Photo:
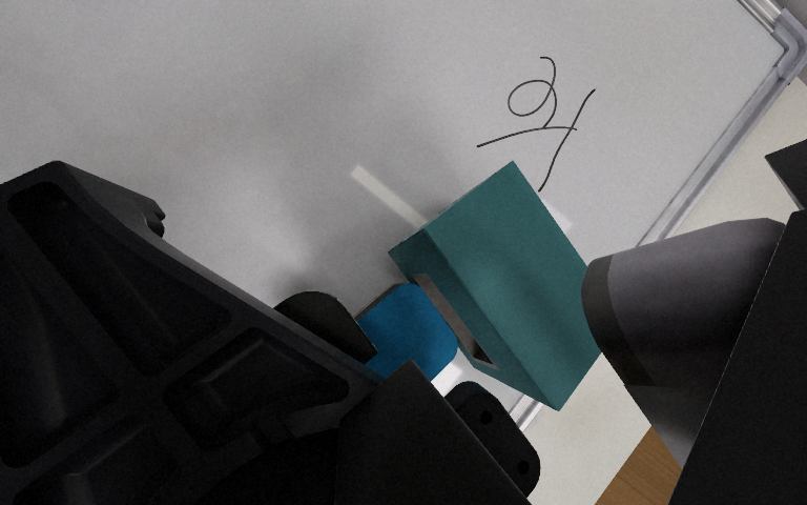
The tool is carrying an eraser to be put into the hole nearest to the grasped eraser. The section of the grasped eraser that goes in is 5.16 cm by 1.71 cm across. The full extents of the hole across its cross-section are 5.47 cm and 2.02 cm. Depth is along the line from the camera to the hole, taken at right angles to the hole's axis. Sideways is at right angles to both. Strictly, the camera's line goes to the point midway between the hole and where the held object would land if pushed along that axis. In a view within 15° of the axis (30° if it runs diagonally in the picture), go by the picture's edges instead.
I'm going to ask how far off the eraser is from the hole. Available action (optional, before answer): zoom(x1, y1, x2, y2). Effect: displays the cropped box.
zoom(340, 190, 550, 400)
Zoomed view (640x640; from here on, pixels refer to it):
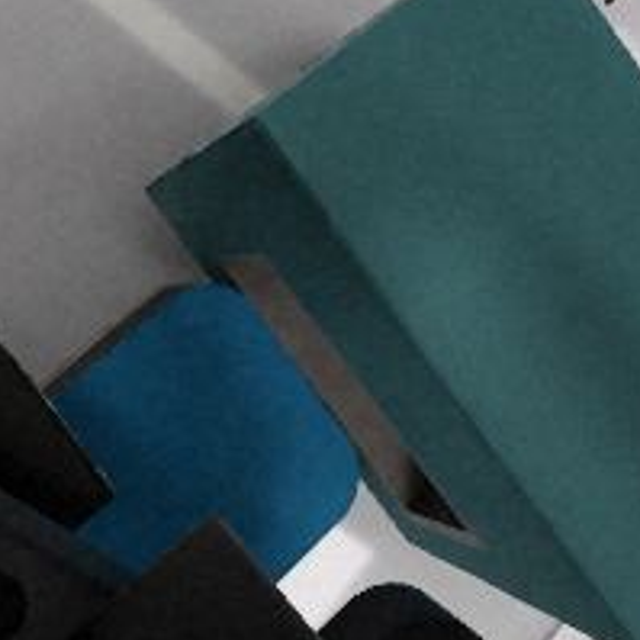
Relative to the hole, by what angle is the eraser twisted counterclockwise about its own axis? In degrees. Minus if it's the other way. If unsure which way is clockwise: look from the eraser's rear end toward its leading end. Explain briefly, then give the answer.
Across its leading end, its midline runs from (228, 287) to (340, 444)
Matched to the hole, that would run from (228, 287) to (340, 444)
So it's rolled about 0°
Answer: 0
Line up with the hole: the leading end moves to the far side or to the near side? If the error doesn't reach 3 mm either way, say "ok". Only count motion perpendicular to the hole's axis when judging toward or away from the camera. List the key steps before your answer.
Leading end at (284, 366), hole at (342, 396)
Gap along the axis ≈ 0.0 mm
Pushed straight in, it lands at (284, 366)
Its miss has a component of 22.6 px to the far side
Scale that way ≈ 1.56 px/mm
Offset = 22.6 / 1.56 = 14.5 mm
Answer: near side
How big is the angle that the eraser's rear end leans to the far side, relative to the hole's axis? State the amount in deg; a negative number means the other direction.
-1
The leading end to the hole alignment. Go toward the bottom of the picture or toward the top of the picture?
down
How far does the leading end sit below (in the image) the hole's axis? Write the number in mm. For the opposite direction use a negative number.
-10.3
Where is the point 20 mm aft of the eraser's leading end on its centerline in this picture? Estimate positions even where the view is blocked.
(204, 438)
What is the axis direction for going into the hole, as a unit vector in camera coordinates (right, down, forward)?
[0.75, -0.58, 0.31]
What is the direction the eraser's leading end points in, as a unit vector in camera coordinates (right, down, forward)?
[0.76, -0.56, 0.33]
